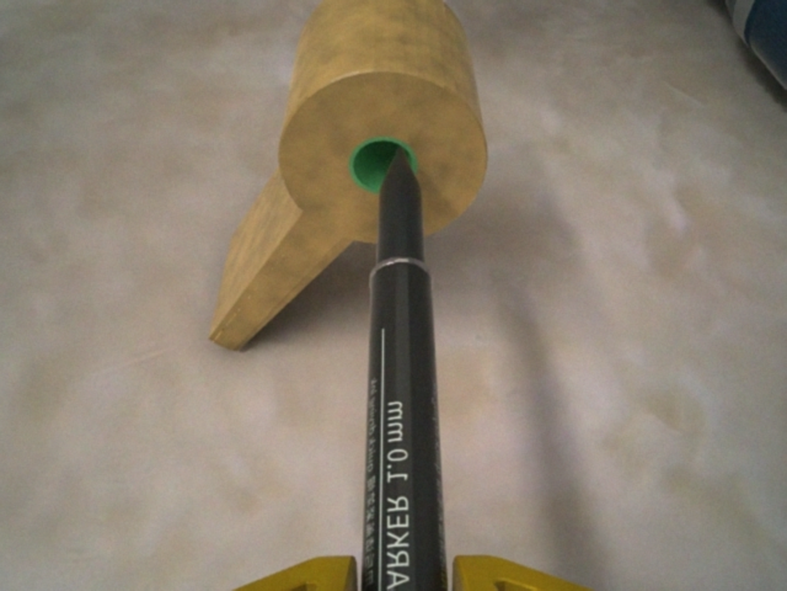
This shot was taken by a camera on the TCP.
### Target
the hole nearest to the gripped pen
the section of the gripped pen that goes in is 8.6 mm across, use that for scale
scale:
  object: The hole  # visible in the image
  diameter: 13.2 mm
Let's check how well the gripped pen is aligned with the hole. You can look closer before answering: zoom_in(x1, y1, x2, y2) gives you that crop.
zoom_in(300, 40, 520, 260)
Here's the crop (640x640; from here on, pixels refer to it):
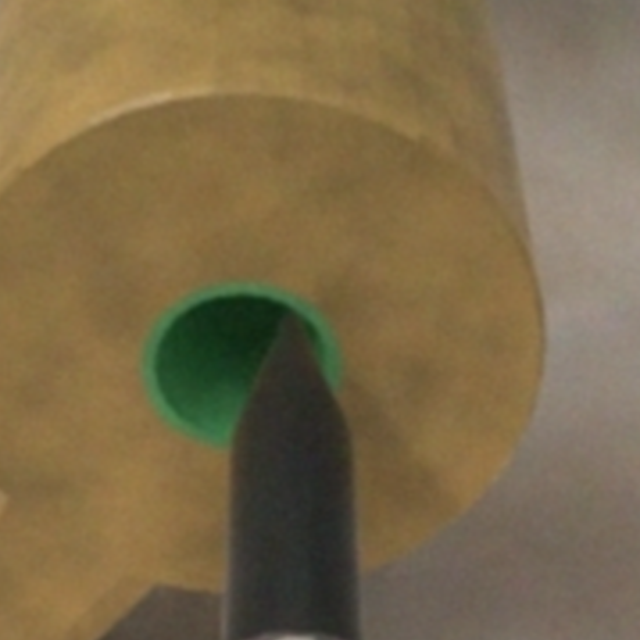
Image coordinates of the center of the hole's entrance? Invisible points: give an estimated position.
[241, 368]
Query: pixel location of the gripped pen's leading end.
[290, 311]
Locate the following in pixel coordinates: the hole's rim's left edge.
[154, 369]
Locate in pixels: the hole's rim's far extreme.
[243, 439]
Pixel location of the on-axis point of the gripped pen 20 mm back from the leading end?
[292, 484]
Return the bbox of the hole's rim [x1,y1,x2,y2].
[154, 293, 329, 439]
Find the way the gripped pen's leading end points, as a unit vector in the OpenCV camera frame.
[0.00, -0.71, 0.70]
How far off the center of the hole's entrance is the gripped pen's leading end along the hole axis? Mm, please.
2.8 mm
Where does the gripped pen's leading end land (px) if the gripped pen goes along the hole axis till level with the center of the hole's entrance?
[289, 290]
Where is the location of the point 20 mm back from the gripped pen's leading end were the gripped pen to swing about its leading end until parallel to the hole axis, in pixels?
[294, 483]
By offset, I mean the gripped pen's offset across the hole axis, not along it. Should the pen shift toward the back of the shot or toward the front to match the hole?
Toward the back
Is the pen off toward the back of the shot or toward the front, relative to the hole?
Toward the front
